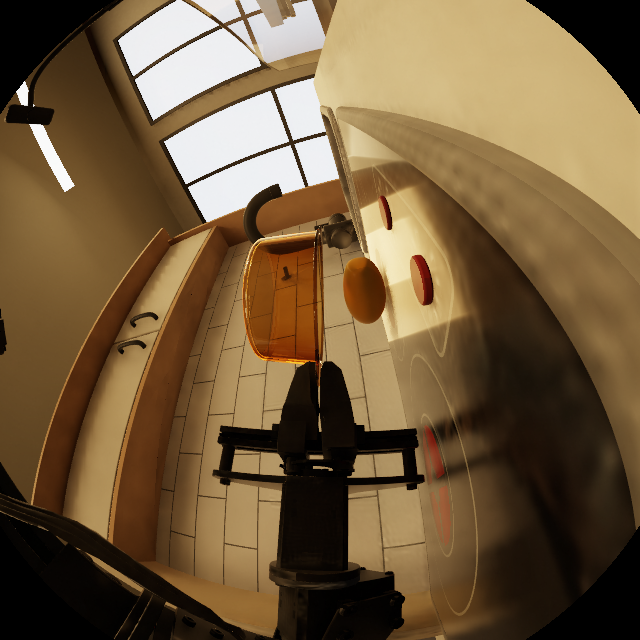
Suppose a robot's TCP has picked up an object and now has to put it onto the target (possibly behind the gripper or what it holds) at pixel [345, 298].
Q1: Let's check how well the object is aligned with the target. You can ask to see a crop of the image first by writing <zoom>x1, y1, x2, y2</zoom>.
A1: <zoom>160, 140, 420, 400</zoom>
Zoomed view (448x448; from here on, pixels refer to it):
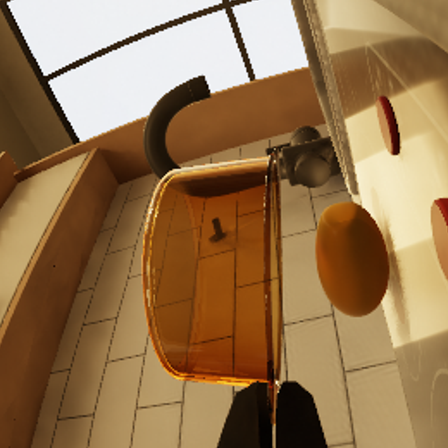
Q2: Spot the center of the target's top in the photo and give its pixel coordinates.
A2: (318, 272)
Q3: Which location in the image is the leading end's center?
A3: (278, 272)
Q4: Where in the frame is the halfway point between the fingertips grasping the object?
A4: (275, 399)
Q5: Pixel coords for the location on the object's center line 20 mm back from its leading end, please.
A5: (223, 273)
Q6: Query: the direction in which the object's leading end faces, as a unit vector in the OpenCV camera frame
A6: [1.00, -0.01, -0.05]
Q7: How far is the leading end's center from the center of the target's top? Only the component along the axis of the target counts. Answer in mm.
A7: 14 mm
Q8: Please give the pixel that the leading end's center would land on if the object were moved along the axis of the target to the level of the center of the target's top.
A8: (316, 263)
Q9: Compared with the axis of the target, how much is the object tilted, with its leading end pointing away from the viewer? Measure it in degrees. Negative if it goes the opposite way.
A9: +6
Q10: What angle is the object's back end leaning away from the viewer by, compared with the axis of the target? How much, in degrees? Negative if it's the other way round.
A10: -6
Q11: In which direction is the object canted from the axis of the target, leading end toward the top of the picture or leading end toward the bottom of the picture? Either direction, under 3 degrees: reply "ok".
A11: Down
